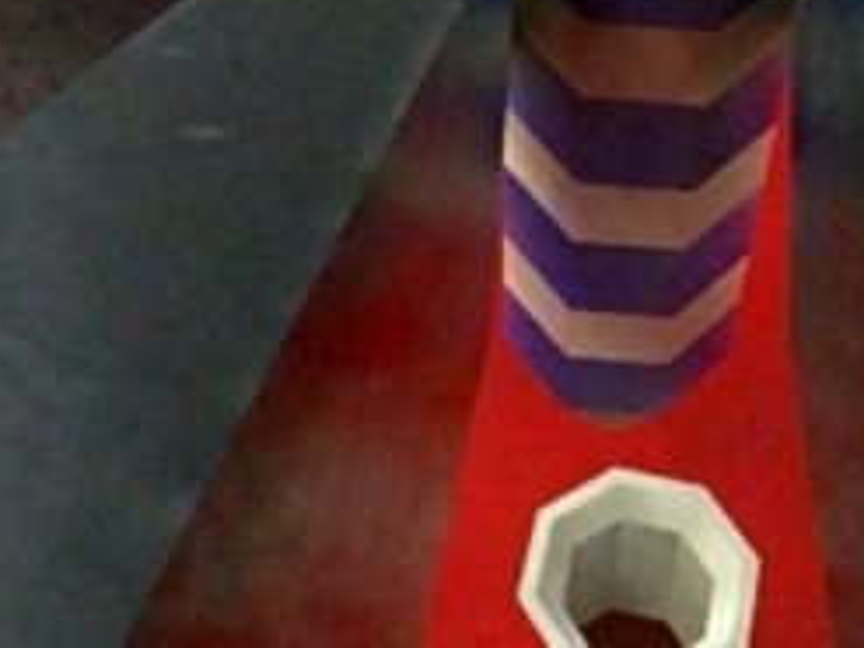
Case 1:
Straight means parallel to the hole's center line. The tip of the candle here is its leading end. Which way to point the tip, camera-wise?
Toward the camera.
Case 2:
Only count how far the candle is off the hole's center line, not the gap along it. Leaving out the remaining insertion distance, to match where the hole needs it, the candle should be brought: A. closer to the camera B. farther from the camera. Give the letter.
A
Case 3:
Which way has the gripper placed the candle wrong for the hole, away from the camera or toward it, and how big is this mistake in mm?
Away from the camera, 4 mm.
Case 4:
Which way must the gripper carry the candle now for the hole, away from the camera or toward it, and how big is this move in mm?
Toward the camera, 4 mm.
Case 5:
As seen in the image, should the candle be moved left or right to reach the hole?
Right
